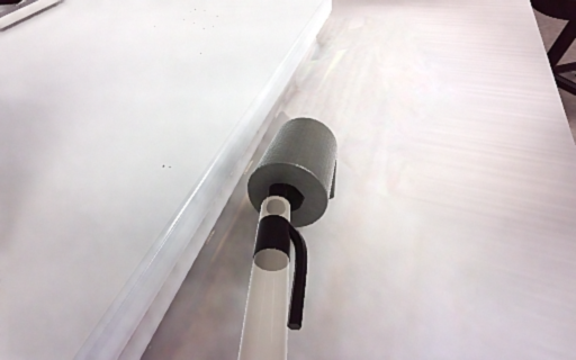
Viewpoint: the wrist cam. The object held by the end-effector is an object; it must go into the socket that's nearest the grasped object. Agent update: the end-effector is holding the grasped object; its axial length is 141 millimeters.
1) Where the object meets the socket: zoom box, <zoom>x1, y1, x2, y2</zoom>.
<zoom>170, 110, 330, 270</zoom>
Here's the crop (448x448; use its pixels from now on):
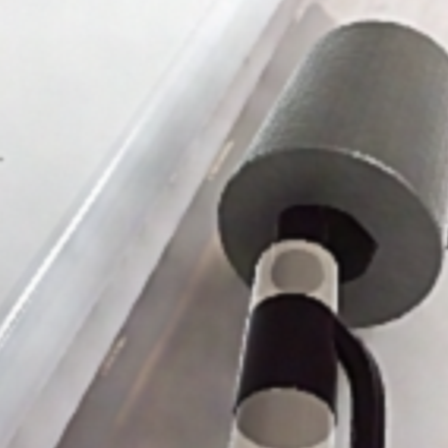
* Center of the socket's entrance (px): x=326, y=245
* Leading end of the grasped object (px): x=301, y=223
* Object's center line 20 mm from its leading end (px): x=292, y=326
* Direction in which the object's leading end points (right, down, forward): [0.03, -0.59, 0.80]
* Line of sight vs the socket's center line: 42°
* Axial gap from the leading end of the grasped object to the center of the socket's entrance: 1.3 mm
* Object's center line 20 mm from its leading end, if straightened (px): x=259, y=322

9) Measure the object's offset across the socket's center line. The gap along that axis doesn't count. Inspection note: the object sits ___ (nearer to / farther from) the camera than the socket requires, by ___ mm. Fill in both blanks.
Nearer to, 3.4 mm

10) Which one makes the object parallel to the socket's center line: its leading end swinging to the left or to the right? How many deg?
Right, 11°
